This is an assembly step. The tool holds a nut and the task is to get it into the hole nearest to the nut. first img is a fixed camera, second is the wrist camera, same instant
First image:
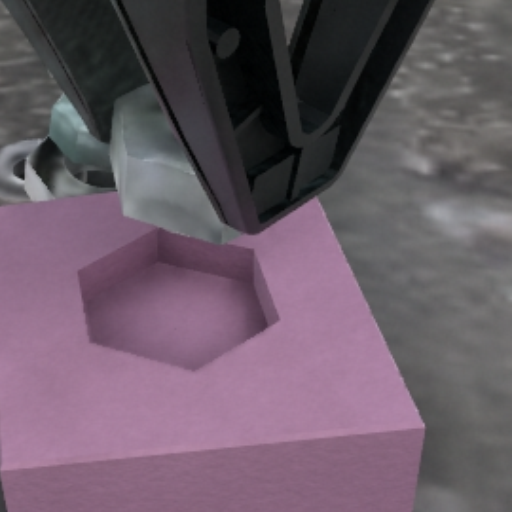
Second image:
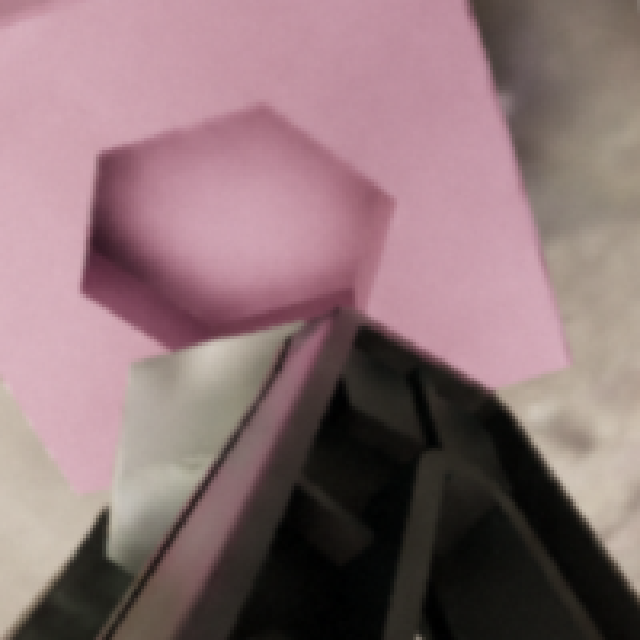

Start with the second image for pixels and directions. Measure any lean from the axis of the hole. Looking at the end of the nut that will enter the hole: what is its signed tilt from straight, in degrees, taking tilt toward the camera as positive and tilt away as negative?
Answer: 6.7°
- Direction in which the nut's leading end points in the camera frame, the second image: [-0.01, -0.54, 0.84]

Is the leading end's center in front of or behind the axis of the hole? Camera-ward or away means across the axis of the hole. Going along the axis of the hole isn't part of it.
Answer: Behind

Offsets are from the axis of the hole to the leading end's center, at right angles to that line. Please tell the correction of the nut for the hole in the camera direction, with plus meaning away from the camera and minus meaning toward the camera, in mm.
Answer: -2.9 mm
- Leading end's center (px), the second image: [267, 424]
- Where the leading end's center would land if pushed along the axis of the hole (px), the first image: [201, 284]

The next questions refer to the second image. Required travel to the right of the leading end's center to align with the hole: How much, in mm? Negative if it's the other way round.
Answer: -2.3
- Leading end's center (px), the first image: [198, 185]
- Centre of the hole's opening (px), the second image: [234, 249]
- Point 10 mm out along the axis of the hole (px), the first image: [171, 232]
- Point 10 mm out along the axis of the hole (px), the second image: [232, 336]
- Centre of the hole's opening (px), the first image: [173, 294]
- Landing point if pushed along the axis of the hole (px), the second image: [264, 280]

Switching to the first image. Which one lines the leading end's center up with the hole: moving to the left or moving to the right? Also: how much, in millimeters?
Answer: Left, 3.3 mm

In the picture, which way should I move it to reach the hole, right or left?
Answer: left
